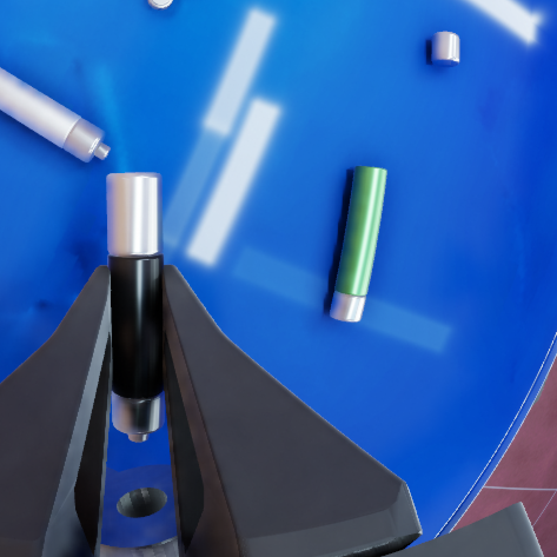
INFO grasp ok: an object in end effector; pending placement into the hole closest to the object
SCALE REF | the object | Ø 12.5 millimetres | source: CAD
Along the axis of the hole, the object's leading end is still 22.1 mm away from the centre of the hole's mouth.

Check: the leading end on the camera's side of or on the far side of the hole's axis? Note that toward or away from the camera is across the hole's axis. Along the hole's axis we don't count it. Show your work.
Leading end at [138, 438], hole at [141, 502]
Gap along the axis ≈ 22.1 mm
Pushed straight in, it lands at [157, 502]
Its miss has a component of 4.5 px towards the camera
Scale that way ≈ 2.18 px/mm
Offset = 4.5 / 2.18 = 2.1 mm
Final answer: Camera's side
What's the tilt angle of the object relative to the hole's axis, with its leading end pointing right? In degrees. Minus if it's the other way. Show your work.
Leading end at [138, 438]
50 mm back along its center line: [135, 240]
If it were straight, that would be at [89, 246]
The difference has a component of 45.7 px right
At about 4.5 px/mm, that's 45.7 / 4.5 = 10.2 mm
Its rear end leans asin(10.2 / 50) = 12° that way, so its leading end points left
Final answer: -12
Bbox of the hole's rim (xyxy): [116, 487, 167, 517]
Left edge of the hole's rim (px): [116, 508]
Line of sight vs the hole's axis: 52°
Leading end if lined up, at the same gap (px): [122, 438]
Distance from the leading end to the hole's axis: 4.2 mm
